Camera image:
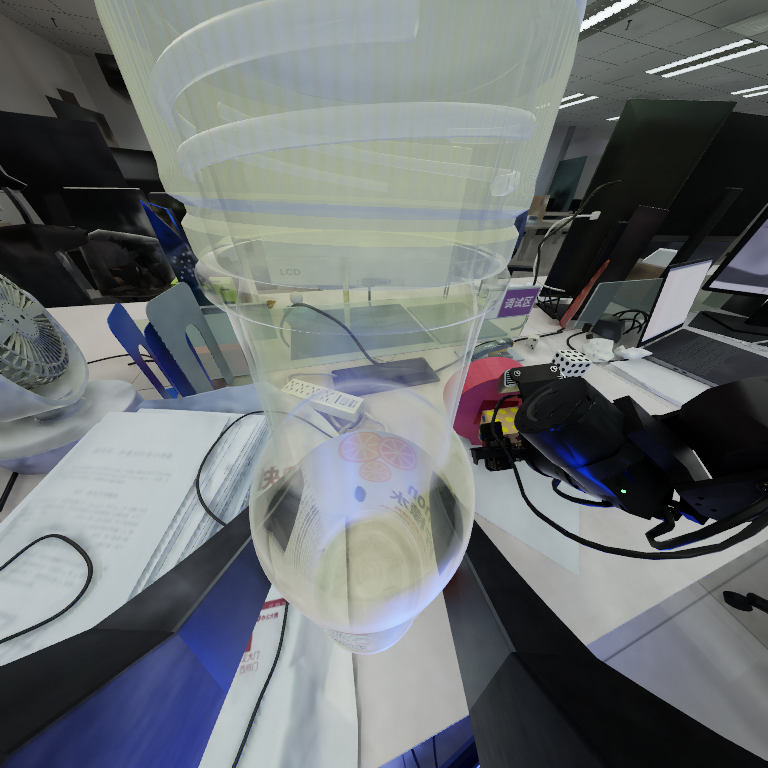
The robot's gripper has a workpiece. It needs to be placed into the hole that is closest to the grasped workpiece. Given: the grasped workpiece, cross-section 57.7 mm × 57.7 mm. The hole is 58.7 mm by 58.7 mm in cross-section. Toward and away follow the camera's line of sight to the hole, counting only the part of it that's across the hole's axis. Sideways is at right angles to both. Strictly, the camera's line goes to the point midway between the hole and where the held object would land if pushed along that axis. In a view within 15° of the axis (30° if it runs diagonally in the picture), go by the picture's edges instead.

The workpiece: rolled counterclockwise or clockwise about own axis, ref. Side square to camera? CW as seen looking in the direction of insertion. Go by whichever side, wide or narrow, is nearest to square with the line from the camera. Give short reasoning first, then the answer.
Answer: Across its leading end, its midline runs from (479,424) to (513,420)
Square to the camera, that would run from (481,431) to (512,412)
So it's rolled about 36° clockwise
Final answer: Clockwise
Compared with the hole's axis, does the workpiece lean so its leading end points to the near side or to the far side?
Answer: Far side
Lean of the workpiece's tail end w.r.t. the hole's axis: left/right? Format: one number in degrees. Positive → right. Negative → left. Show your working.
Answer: Leading end at (496,422)
30 mm back along its center line: (506,434)
If it were straight, that would be at (503,436)
The difference has a component of 3.6 px right
At about 0.69 px/mm, that's 3.6 / 0.69 = 5.2 mm
Its tail end leans asin(5.2 / 30) = 10° that way, so its leading end points left
Final answer: +10
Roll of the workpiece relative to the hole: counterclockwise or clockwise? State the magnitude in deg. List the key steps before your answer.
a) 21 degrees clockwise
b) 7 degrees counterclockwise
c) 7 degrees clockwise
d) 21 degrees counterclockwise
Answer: Across its leading end, its midline runs from (479,424) to (513,420)
Matched to the hole, that would run from (480,422) to (512,421)
So it's rolled about 7° counterclockwise
Final answer: b
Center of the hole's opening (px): (495,413)
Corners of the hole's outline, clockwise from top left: (482,400), (519,401), (506,425), (472,424)
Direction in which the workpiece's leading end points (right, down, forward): [-0.09, -0.49, 0.87]
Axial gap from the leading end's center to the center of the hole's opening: 10.0 mm
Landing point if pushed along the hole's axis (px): (494,417)
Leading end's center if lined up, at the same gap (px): (497,417)
